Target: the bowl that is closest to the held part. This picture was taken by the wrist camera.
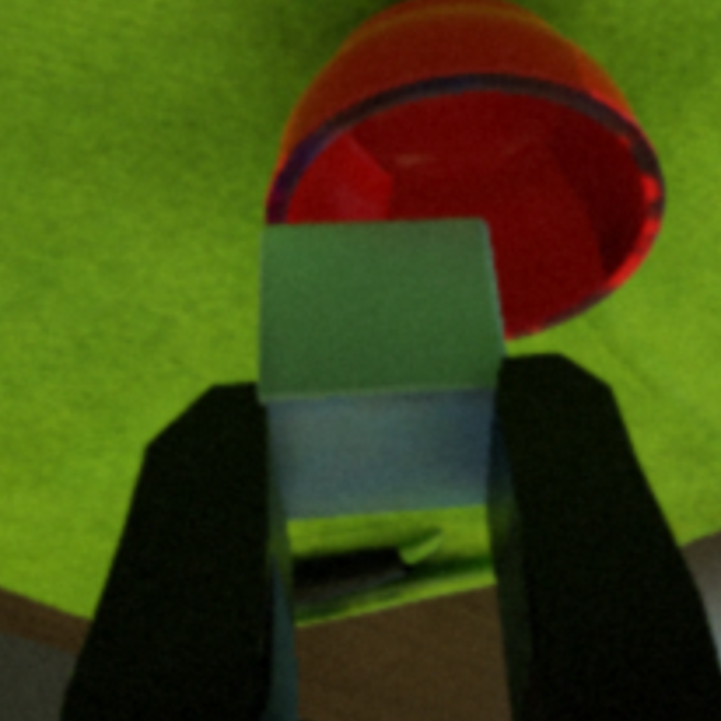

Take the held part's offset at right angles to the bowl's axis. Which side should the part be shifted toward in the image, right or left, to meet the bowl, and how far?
Right, 11 mm
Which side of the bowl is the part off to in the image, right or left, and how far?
Left, 11 mm
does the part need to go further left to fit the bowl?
no
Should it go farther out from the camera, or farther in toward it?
Farther in toward the camera, 2 mm.
